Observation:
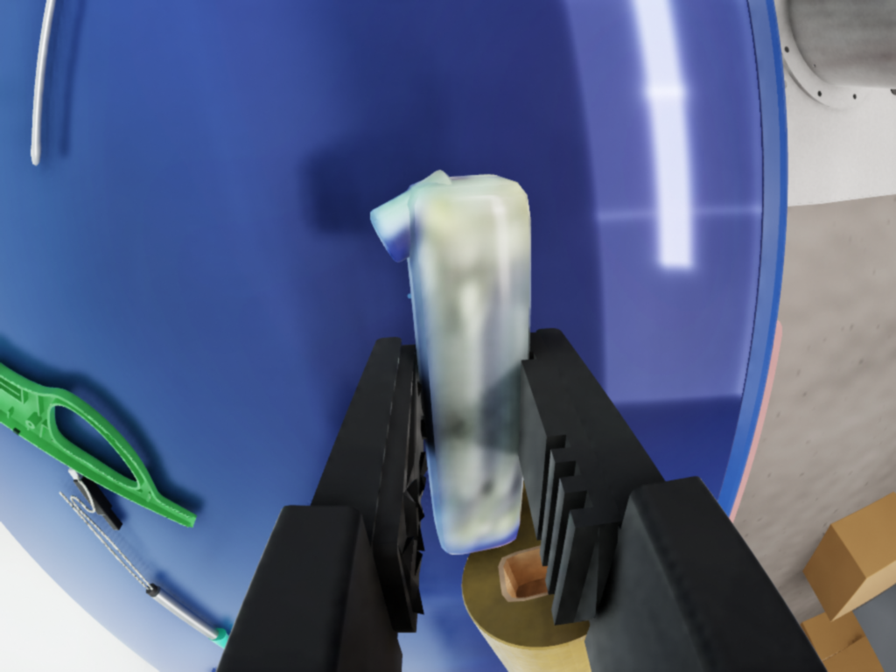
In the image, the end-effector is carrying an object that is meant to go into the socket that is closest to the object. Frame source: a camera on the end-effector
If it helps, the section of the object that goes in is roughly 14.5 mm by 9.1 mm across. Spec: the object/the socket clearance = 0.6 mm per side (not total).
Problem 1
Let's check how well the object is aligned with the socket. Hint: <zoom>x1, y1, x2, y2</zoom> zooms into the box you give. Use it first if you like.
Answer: <zoom>240, 200, 710, 670</zoom>
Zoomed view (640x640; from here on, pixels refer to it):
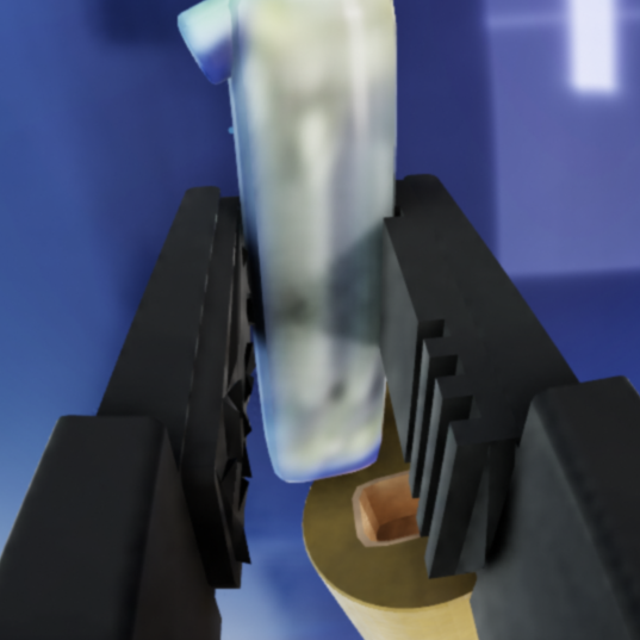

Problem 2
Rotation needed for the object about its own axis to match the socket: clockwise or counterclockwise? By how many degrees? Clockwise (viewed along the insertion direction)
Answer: Clockwise, 9°

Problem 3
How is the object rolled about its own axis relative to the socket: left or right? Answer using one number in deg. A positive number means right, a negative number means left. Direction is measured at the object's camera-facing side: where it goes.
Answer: 9

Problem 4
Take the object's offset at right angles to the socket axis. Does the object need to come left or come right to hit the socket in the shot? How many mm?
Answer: Right, 9 mm

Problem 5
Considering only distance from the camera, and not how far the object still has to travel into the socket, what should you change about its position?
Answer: Move it closer to the camera

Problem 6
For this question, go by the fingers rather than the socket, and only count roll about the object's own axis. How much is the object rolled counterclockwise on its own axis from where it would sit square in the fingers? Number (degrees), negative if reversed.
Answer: 9

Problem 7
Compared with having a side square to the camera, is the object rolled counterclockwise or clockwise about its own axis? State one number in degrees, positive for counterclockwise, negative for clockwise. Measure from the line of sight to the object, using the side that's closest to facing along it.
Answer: 12

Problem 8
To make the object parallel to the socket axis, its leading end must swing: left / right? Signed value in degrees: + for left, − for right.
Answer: -15

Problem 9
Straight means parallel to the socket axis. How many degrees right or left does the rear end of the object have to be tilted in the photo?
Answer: 15° left.
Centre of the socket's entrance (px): [416, 501]
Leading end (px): [323, 459]
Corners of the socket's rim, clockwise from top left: [357, 487], [463, 458], [480, 516], [365, 546]
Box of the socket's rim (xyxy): [357, 458, 480, 546]
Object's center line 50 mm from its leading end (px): [308, 94]
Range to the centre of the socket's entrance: 9.0 cm
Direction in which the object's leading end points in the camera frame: [0.06, 0.90, 0.44]
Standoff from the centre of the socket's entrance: 9 mm
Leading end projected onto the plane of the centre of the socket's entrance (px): [339, 492]
